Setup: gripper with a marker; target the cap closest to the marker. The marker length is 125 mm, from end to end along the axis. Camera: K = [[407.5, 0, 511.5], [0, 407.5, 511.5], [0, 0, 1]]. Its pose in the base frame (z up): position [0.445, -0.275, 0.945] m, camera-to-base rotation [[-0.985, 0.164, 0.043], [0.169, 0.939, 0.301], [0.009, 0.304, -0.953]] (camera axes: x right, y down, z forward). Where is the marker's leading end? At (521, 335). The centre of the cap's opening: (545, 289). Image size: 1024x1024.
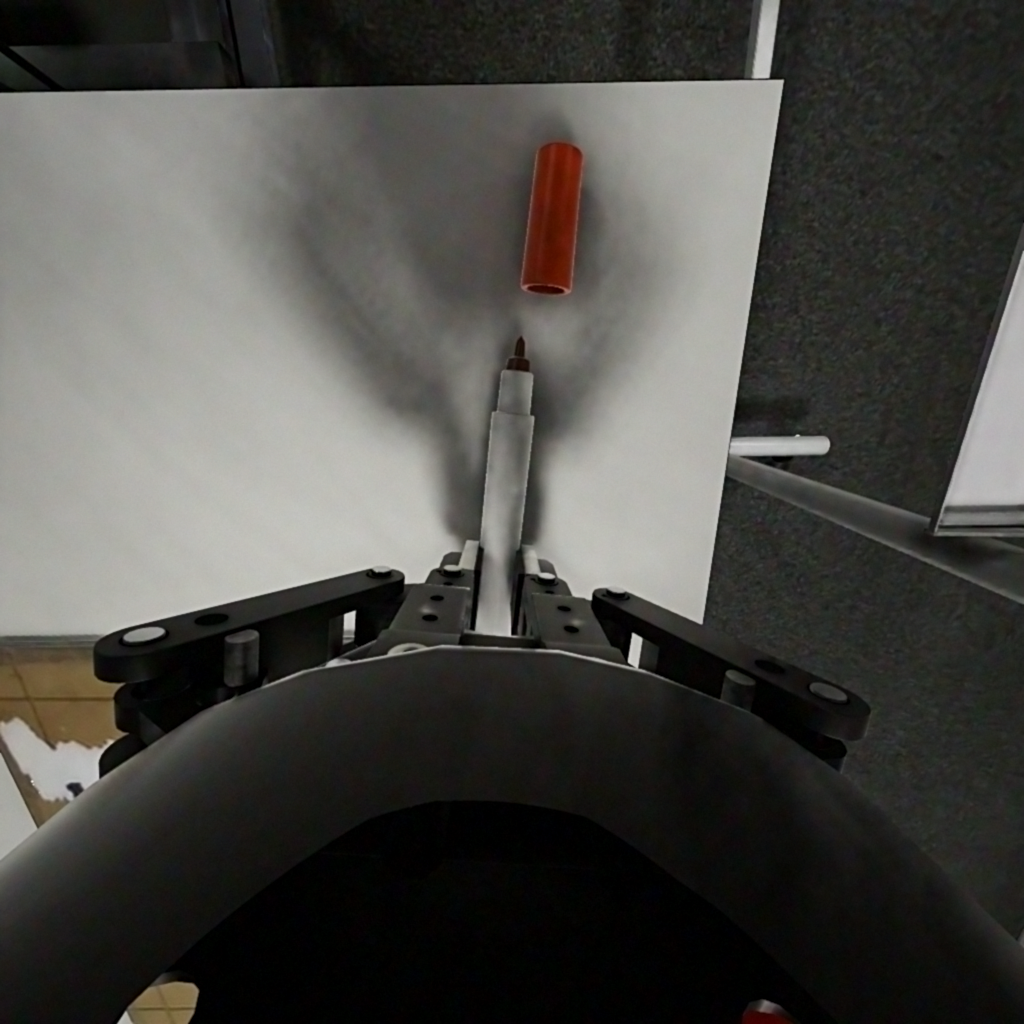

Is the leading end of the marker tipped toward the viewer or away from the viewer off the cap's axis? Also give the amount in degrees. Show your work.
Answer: If it were straight, the marker would be seen about 84° from end-on
It's seen about 79° from end-on
Its rear end leans 84 - 79 = 5° toward the viewer, so its leading end points away from the viewer
Final answer: away, 5°

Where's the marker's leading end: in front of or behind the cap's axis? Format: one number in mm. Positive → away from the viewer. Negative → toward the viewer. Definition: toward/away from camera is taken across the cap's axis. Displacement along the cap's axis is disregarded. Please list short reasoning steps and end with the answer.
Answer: Leading end at (521, 335), cap at (545, 289)
Gap along the axis ≈ 14.1 mm
Pushed straight in, it lands at (525, 288)
Its miss has a component of 1.0 px away from the viewer
Scale that way ≈ 0.67 px/mm
Offset = 1.0 / 0.67 = 1.5 mm
Final answer: 1.5

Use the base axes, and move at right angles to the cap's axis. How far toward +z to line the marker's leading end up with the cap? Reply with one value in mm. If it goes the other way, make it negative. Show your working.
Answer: Move to the right ≈ 6.5 mm, along [-0.96, 0.26, 0.04]
Move away from the viewer ≈ -1.5 mm, along [-0.04, 0.01, -1.00]
z: 6.5 × 0.04 + -1.5 × -1.0 = 1.8 mm
Final answer: 1.8

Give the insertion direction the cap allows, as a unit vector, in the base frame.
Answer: [-0.26, -0.97, 0.00]

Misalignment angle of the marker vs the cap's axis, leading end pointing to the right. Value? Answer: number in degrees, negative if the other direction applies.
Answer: 1

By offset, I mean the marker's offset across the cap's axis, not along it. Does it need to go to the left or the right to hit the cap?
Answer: right

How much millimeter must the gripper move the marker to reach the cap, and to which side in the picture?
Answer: 6.5 mm to the right

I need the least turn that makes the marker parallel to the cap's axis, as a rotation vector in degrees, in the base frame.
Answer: [-5, 1, 1]

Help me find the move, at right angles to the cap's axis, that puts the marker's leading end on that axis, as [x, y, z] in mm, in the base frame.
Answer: [-6.2, 1.7, 1.8]
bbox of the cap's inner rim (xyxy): [527, 285, 564, 294]
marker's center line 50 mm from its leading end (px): (506, 481)
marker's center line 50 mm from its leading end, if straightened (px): (508, 478)
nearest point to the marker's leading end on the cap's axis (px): (540, 336)
